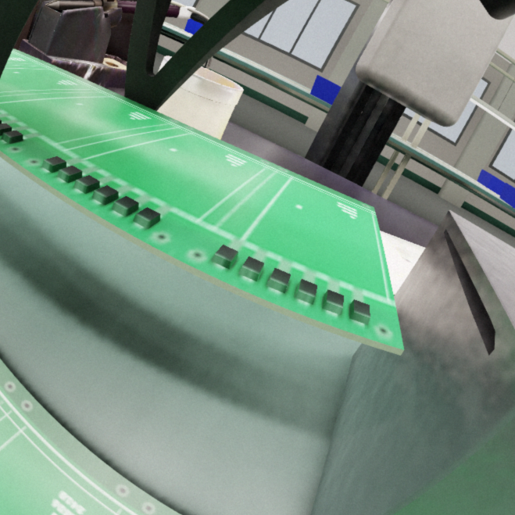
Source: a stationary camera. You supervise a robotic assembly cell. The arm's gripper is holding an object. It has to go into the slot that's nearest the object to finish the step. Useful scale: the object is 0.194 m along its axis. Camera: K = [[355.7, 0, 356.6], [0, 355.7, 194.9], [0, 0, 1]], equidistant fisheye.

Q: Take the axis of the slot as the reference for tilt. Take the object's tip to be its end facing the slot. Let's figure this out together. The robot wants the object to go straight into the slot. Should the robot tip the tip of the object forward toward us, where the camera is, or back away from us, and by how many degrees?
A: Forward toward us, 8 degrees.

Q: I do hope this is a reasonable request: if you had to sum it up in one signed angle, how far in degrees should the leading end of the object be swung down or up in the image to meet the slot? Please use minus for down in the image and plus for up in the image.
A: -6°

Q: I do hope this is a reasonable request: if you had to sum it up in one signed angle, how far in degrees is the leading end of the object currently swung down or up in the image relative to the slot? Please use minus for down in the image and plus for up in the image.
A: +6°

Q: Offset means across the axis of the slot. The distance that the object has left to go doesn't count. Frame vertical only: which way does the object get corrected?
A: Toward the top

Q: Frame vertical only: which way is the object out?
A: Toward the bottom

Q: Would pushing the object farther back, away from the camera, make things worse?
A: No

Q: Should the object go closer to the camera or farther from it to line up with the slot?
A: Farther
